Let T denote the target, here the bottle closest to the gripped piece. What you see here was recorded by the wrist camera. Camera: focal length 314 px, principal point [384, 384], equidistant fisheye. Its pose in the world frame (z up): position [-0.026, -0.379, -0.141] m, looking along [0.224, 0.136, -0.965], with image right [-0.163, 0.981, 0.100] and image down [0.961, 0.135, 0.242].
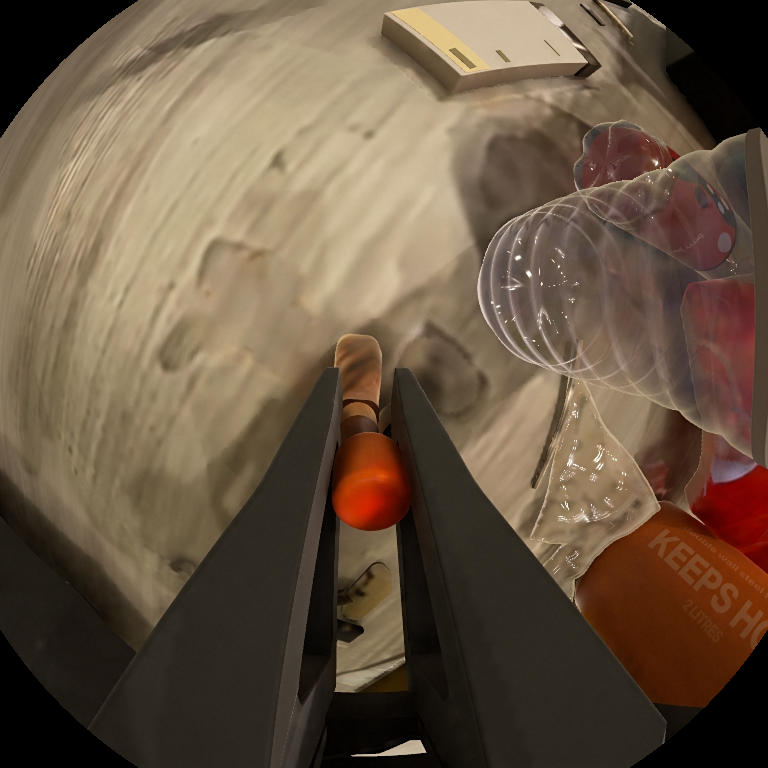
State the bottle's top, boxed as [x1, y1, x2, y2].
[337, 415, 379, 453]
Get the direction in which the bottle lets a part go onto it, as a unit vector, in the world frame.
[0.00, 0.00, -1.00]
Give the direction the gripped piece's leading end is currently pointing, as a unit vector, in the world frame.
[-0.04, 0.01, -1.00]
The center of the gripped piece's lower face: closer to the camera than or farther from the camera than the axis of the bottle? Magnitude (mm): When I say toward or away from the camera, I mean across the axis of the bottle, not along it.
0.1 mm closer
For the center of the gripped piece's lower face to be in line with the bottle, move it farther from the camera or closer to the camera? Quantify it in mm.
0.1 mm farther
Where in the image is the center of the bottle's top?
[358, 434]
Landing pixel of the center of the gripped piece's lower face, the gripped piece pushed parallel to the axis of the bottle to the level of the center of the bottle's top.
[365, 434]
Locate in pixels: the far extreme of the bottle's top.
[360, 453]
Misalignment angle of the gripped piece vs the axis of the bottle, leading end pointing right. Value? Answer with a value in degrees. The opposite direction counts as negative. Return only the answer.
1
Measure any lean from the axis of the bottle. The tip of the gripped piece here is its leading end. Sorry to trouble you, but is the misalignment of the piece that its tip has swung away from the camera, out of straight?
No
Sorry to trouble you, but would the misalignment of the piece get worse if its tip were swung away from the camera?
No
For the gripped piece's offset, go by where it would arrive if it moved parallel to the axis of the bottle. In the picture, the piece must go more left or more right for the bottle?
More left
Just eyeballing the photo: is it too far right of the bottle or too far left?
It's too far right.
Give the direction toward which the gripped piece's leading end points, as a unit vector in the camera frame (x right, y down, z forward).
[-0.08, -0.28, 0.96]
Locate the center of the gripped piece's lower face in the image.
[368, 460]
